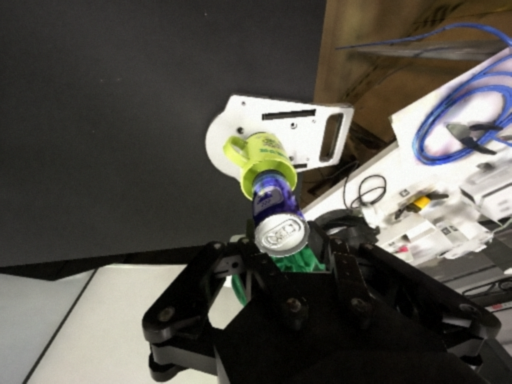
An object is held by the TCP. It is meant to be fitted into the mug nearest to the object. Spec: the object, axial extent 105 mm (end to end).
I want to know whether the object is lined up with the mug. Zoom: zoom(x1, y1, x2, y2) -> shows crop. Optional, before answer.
zoom(180, 110, 370, 300)
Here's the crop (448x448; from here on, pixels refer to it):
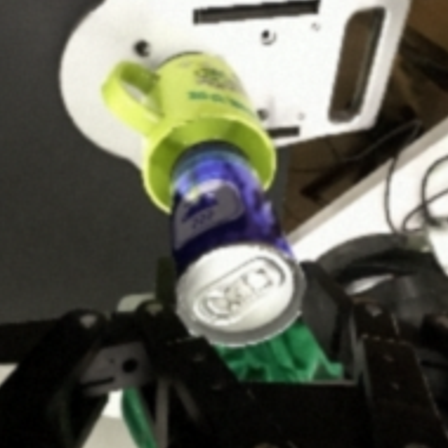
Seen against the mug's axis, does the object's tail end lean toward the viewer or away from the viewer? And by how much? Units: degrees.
12° toward
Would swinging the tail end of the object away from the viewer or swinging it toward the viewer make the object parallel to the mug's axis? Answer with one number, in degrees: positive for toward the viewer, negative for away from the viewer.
-12
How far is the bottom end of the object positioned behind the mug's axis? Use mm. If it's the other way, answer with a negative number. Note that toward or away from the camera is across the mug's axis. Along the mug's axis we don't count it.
-4.3
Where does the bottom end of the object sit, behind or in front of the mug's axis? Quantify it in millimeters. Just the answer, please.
4.3 mm in front
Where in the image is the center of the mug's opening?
(209, 173)
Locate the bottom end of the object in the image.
(211, 179)
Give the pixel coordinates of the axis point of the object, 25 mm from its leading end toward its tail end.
(216, 199)
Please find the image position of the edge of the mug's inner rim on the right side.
(271, 158)
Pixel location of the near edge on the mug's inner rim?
(197, 120)
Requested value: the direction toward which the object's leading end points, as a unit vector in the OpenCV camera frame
[-0.03, -0.47, 0.88]
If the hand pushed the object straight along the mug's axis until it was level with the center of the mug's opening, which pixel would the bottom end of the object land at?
(209, 168)
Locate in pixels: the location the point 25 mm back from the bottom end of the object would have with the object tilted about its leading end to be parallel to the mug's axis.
(218, 206)
